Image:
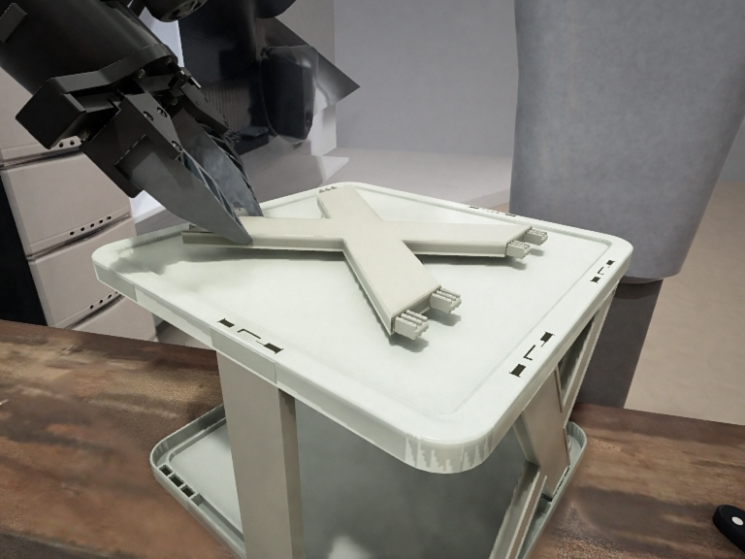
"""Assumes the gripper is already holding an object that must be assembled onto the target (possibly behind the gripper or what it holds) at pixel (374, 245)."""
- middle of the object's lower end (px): (364, 242)
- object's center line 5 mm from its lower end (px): (364, 234)
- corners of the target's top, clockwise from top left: (77, 251), (347, 179), (640, 240), (464, 462)
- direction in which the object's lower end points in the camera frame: [-0.02, 0.90, 0.43]
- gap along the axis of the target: 4.8 mm
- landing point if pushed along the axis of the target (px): (364, 249)

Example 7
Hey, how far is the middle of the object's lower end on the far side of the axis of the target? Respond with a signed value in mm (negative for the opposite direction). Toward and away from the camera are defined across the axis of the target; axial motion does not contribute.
-7.5

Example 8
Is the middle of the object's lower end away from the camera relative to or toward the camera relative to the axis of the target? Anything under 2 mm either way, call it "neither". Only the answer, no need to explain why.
toward

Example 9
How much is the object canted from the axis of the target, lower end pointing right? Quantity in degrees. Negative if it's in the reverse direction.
0

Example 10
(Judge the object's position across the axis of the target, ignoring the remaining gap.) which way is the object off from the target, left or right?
left

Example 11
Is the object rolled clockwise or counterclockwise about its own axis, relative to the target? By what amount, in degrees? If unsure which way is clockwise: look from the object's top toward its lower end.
0°
